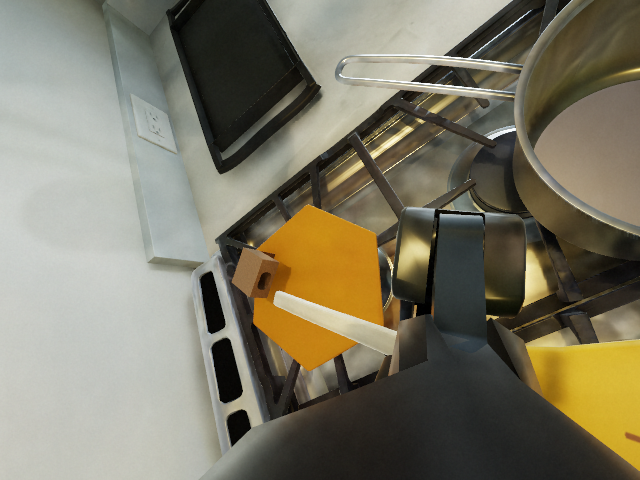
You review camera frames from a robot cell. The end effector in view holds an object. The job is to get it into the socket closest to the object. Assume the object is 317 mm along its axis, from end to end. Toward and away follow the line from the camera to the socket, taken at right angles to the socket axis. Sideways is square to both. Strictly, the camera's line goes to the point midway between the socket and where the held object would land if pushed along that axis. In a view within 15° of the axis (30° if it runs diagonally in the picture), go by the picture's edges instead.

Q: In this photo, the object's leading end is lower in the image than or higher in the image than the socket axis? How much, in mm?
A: 6 mm lower

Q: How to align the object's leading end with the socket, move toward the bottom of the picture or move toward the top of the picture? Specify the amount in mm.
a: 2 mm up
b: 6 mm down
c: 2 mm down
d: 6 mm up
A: d

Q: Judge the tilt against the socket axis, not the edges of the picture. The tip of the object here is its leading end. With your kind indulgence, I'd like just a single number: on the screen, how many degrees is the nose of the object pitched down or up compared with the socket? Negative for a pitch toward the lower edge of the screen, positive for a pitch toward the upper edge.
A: -8°

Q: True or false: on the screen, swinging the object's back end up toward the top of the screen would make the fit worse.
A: True

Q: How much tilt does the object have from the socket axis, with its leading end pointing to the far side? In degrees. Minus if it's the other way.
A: +11

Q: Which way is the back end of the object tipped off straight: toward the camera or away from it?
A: The back end is tipped toward the camera.

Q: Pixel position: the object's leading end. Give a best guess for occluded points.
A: (276,297)

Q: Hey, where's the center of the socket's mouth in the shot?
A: (264,281)

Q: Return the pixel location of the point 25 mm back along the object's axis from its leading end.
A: (290,302)

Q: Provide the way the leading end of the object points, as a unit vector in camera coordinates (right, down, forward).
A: [-0.63, -0.04, 0.78]

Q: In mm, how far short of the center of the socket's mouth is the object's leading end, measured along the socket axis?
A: 28 mm

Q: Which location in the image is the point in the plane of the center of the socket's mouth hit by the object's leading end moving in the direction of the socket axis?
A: (262,287)

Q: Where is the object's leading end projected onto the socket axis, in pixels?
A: (278,291)
